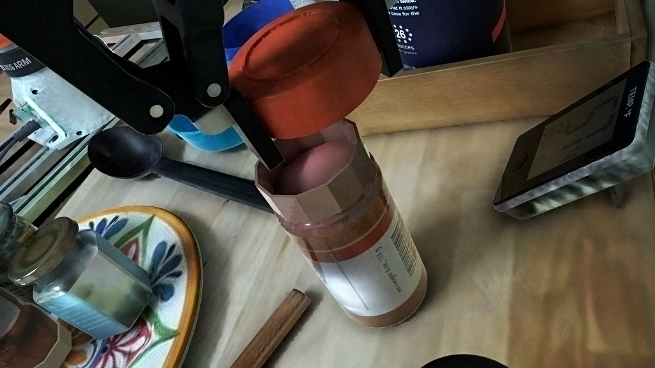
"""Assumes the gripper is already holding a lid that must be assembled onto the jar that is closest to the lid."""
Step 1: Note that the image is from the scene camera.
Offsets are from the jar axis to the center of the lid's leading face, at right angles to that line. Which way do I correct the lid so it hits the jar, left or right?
left

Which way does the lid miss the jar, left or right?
right

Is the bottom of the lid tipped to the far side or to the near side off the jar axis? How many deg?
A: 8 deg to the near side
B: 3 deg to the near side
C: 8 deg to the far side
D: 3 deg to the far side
D

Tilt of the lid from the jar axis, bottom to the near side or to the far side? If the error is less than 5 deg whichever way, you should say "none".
none
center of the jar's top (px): (305, 153)
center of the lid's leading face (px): (312, 86)
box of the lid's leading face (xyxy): [249, 39, 382, 139]
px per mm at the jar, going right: 2.3
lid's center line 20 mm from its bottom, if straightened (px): (291, 43)
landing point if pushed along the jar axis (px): (338, 135)
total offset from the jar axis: 16.4 mm
